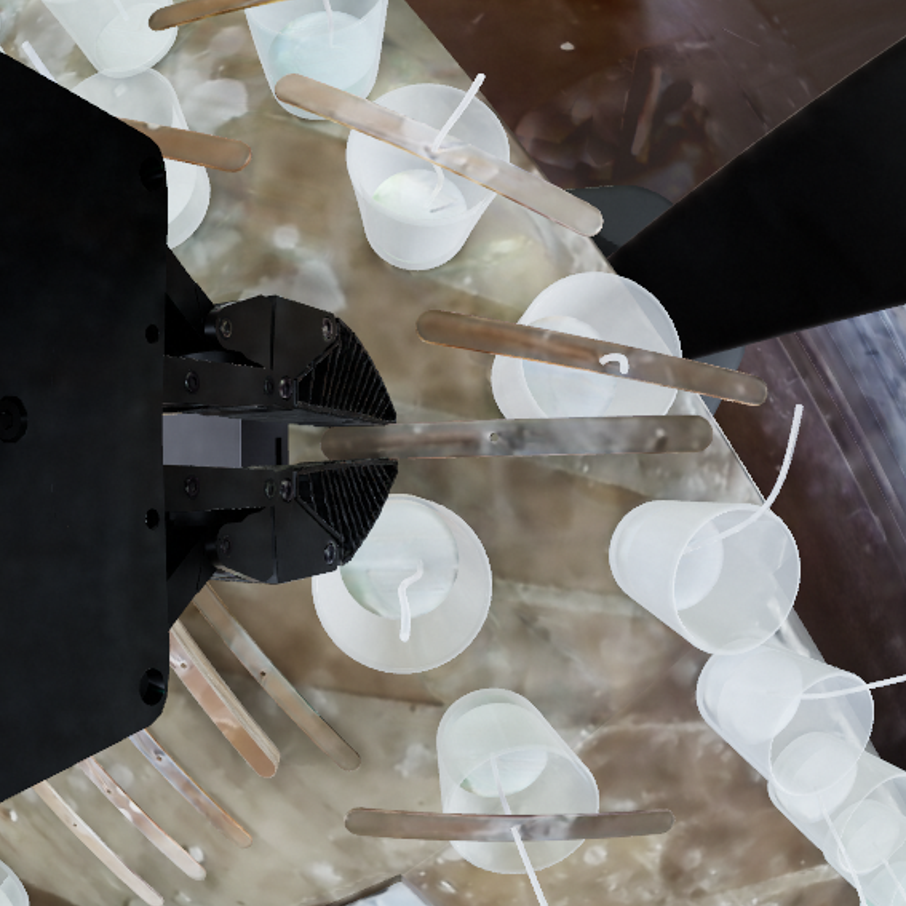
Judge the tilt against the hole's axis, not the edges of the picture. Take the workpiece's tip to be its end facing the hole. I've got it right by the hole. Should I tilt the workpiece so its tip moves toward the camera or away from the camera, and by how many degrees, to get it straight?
Tip away from the camera, 7.3°

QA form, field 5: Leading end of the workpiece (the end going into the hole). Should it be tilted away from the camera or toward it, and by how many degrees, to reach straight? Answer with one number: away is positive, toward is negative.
7.3°

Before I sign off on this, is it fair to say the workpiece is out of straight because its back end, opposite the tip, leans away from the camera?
Yes

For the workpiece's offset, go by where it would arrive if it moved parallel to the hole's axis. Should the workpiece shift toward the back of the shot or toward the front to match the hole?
Toward the front

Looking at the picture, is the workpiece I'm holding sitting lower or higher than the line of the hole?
higher

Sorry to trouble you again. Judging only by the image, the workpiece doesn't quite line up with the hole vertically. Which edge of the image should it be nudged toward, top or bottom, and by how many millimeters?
Bottom, 3.2 mm
